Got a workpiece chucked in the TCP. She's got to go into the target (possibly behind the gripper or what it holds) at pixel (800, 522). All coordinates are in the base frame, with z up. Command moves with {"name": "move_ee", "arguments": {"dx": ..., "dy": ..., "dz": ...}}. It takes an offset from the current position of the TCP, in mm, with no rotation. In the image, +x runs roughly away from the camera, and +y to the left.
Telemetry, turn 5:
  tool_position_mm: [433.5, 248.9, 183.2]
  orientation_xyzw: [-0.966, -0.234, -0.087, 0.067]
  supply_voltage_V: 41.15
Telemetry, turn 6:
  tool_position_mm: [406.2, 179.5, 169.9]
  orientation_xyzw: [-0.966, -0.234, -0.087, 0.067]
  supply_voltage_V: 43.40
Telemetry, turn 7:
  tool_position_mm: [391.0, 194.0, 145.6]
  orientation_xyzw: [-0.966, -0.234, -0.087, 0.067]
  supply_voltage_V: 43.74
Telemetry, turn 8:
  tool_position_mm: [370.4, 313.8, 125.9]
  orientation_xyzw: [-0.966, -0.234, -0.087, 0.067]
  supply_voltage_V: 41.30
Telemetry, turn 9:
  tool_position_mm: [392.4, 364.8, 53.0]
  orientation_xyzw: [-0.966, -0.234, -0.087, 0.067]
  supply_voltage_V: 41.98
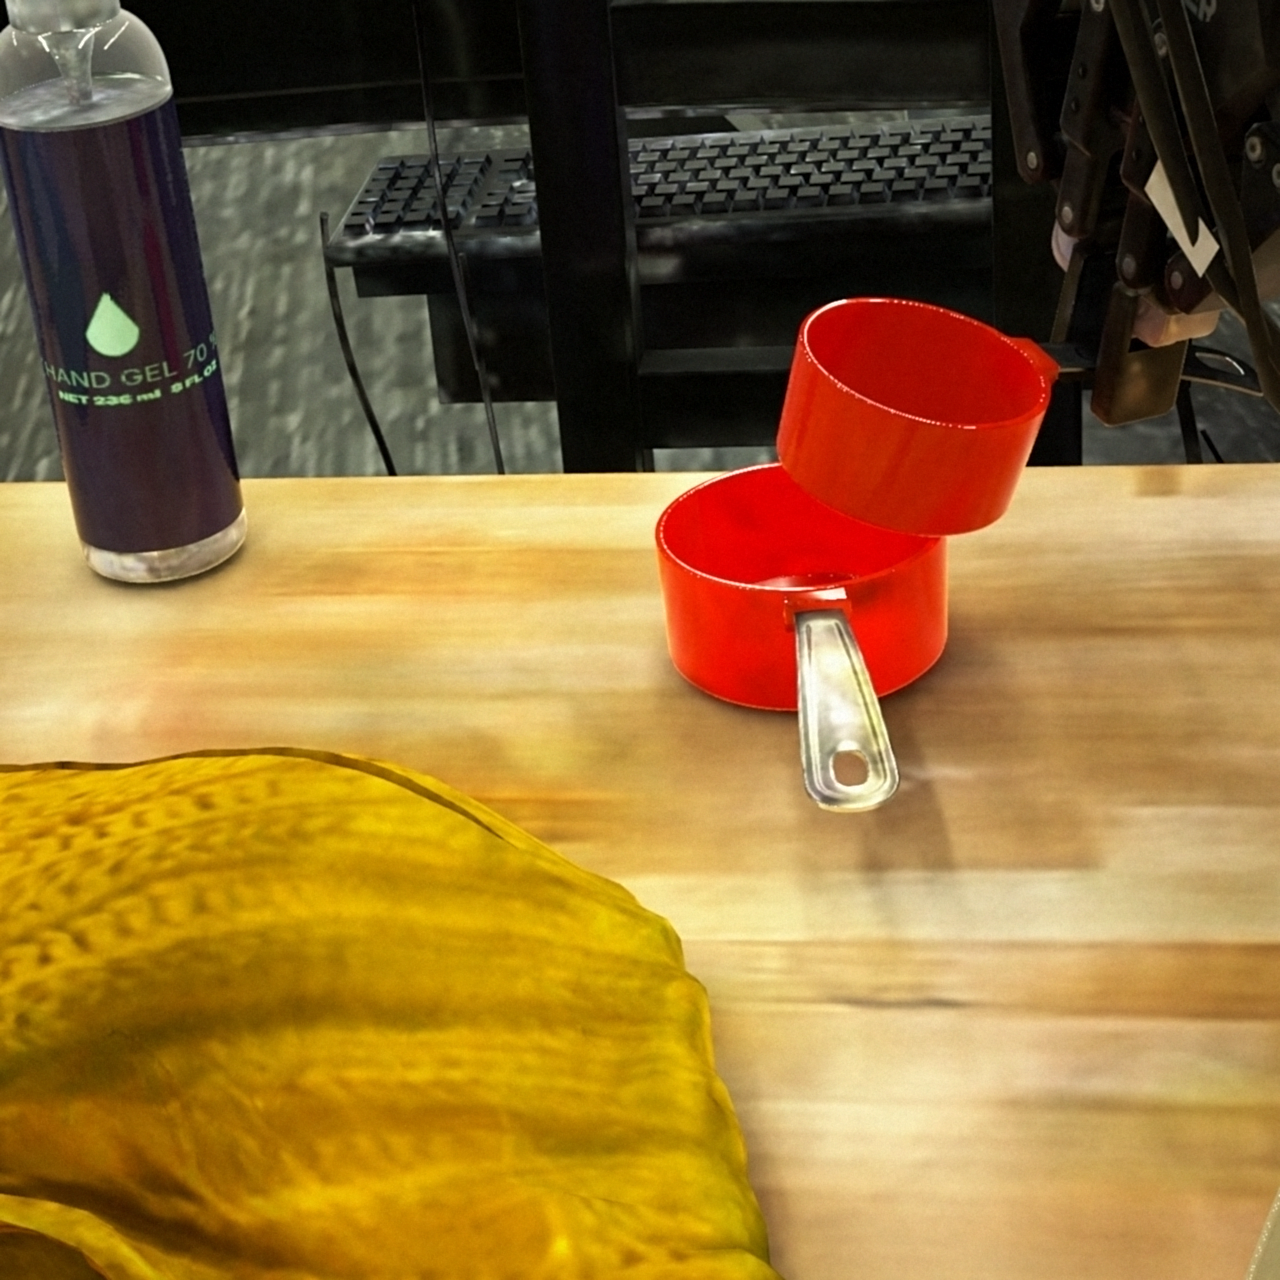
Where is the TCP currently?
[392.4, 364.8, 53.0]

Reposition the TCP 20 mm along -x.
{"name": "move_ee", "arguments": {"dx": -20.0, "dy": 0.0, "dz": 0.0}}
